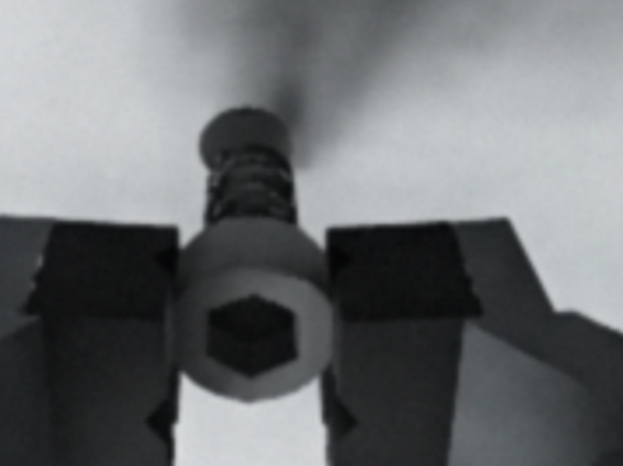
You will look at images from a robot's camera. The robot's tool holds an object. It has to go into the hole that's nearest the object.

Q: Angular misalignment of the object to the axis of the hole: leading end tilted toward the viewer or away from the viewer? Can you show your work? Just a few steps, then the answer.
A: If it were straight, the object would be seen about 35° from end-on
It's seen about 25° from end-on
Its back end leans 35 - 25 = 10° toward the viewer, so its leading end points away from the viewer
=> Away
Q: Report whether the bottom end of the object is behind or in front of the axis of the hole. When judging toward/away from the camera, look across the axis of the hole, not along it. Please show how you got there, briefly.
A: Leading end at [250, 179], hole at [246, 146]
Gap along the axis ≈ 2.4 mm
Pushed straight in, it lands at [250, 165]
Its miss has a component of 19.1 px away from the viewer
Scale that way ≈ 8.36 px/mm
Offset = 19.1 / 8.36 = 2.3 mm
=> Behind
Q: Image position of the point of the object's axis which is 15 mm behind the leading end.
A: [251, 252]
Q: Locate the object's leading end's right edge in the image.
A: [294, 177]
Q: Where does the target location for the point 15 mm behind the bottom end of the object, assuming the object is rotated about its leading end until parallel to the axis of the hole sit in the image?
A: [254, 276]
